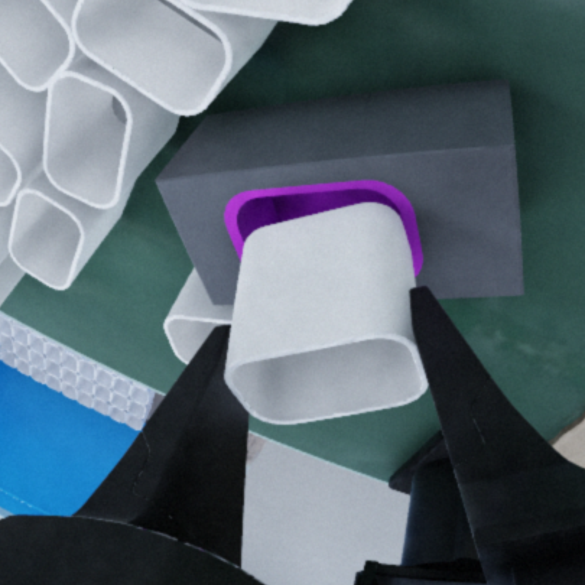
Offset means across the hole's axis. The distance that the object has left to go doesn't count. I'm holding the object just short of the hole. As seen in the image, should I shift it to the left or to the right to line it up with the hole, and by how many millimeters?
To the left, 2.5 mm

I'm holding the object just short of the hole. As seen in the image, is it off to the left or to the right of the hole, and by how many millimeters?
To the right, 2.5 mm

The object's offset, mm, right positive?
2.5 mm

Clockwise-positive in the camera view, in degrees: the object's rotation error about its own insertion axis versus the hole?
-3°

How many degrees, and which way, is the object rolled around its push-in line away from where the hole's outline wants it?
3° counterclockwise.

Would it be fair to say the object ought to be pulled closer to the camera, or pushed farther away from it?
pushed

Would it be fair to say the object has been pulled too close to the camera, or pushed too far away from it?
pulled

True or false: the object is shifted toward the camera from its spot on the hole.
True

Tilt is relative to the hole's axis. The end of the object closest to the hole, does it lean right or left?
It leans left.

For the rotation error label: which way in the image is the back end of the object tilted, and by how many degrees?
Right, 12°

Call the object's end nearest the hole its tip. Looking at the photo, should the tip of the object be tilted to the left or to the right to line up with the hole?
To the right.
